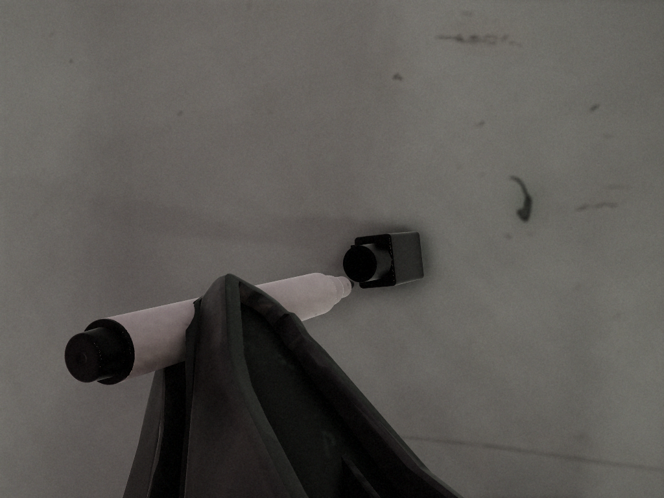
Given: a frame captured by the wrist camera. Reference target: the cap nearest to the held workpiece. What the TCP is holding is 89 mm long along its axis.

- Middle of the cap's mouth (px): [359, 264]
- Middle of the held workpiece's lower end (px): [351, 284]
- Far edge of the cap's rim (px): [346, 266]
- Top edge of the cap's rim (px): [356, 249]
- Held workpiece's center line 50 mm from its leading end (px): [239, 315]
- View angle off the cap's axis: 24 deg
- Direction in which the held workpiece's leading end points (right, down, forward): [0.42, -0.07, 0.90]
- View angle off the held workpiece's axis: 25 deg
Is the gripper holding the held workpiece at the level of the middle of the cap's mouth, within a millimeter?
No
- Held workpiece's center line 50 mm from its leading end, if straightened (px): [238, 309]
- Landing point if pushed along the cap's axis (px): [363, 281]
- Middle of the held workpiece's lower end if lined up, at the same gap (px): [346, 266]
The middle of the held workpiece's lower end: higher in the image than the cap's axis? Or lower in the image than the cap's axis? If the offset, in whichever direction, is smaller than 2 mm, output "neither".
Lower
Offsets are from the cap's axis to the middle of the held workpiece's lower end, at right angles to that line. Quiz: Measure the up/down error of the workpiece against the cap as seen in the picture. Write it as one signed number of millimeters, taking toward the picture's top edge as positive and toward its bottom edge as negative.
-4 mm
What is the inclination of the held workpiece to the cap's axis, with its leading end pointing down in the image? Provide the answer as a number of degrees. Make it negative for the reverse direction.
-1
